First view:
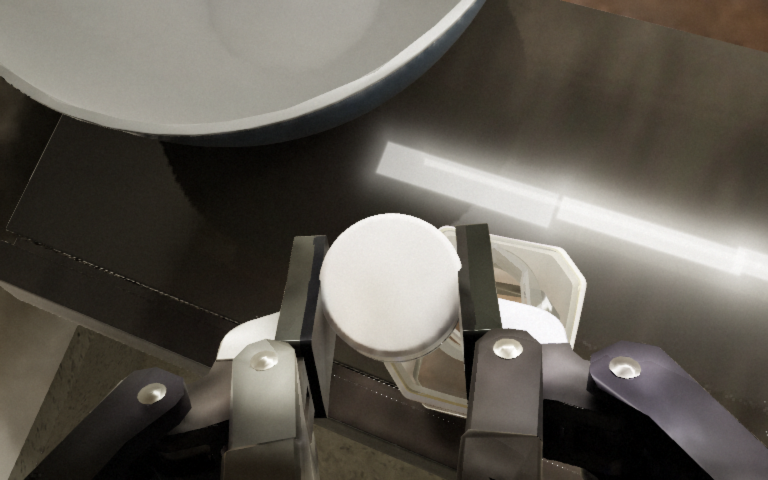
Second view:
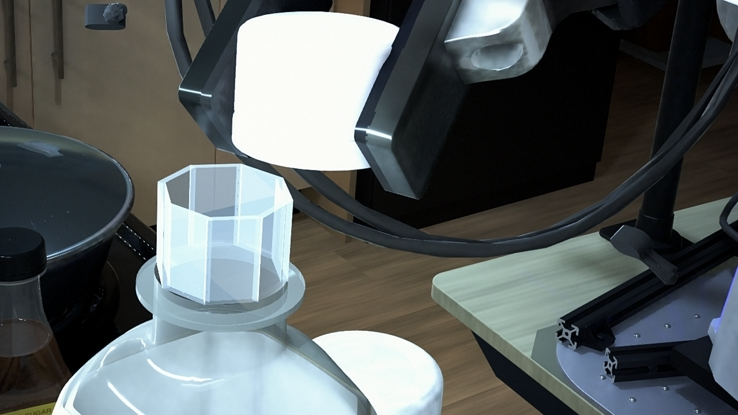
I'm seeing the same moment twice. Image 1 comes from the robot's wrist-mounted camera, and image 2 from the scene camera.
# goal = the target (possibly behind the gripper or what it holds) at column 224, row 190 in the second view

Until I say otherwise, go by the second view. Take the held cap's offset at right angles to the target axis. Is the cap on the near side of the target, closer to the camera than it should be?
Yes
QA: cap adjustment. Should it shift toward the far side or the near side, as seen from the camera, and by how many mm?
Far side, 8.7 mm
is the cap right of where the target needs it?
yes
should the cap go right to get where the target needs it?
no
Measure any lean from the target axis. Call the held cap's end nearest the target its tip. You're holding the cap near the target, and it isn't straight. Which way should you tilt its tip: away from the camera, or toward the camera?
away
